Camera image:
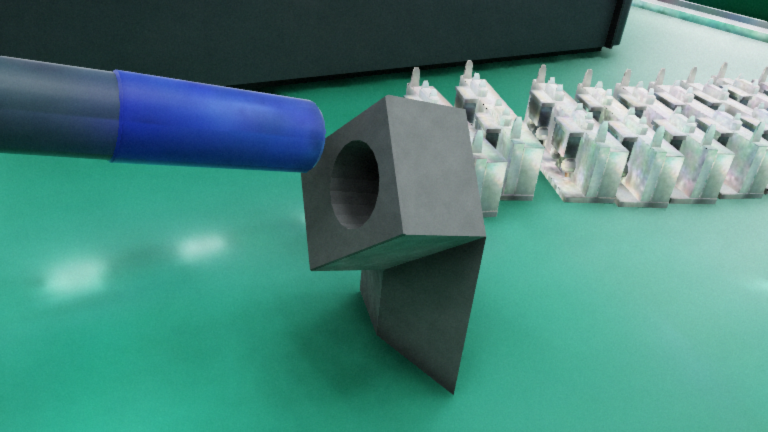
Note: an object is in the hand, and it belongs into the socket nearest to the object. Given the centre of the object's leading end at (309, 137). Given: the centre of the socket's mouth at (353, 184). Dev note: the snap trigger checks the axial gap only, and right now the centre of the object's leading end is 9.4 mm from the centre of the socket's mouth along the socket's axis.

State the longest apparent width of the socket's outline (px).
89
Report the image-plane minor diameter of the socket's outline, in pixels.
48
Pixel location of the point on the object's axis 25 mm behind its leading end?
(201, 126)
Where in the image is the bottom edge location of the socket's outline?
(348, 229)
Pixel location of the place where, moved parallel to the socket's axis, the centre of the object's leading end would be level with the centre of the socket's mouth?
(344, 141)
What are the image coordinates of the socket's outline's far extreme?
(330, 181)
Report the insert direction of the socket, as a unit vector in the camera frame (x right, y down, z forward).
[0.81, 0.04, 0.59]
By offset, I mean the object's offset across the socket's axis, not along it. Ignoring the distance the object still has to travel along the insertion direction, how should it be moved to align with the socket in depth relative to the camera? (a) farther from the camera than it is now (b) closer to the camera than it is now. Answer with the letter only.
b
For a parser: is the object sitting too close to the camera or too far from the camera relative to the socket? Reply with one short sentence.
It is too far from the camera.
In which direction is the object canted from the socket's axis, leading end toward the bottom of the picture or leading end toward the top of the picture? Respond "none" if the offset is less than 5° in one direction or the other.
none
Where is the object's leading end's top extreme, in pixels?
(312, 100)
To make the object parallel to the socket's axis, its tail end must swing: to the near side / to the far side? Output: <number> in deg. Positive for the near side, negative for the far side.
1
